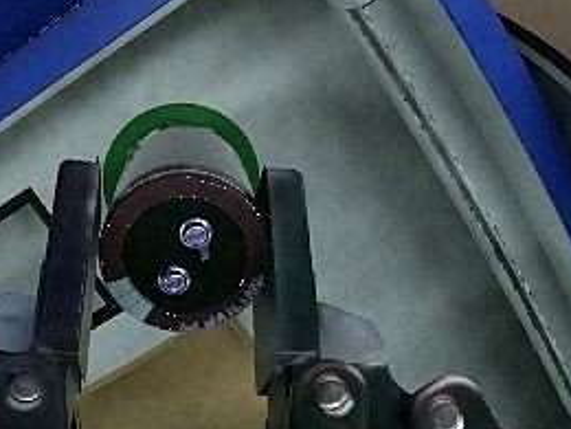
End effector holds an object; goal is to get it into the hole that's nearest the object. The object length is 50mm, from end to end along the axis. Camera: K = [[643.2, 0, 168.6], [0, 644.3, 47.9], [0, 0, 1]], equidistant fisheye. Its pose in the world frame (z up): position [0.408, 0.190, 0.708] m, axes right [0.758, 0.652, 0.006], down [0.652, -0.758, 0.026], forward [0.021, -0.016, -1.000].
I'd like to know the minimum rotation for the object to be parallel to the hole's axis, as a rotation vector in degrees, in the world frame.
[-3, 0, 0]

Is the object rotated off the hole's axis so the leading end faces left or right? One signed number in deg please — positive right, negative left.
+1.4

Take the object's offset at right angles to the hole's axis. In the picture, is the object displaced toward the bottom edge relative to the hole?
No

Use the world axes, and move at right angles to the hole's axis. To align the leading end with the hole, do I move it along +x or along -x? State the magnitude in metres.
+x, 0.0025 m

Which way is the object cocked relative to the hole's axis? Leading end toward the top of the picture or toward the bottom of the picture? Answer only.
Up

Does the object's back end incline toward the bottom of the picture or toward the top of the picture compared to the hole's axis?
Down

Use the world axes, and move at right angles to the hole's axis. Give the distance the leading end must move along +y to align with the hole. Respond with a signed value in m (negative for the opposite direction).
-0.0031

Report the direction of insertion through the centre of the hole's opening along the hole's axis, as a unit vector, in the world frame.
[0.00, 0.00, -1.00]

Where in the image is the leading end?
(183, 186)

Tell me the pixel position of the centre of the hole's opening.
(180, 181)

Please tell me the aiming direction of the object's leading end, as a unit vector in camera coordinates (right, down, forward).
[0.02, -0.06, 1.00]

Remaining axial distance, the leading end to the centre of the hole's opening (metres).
Can't tell exactly when looking along the axis: roughly 0.0180 to 0.0370 m. A look from the side would help.
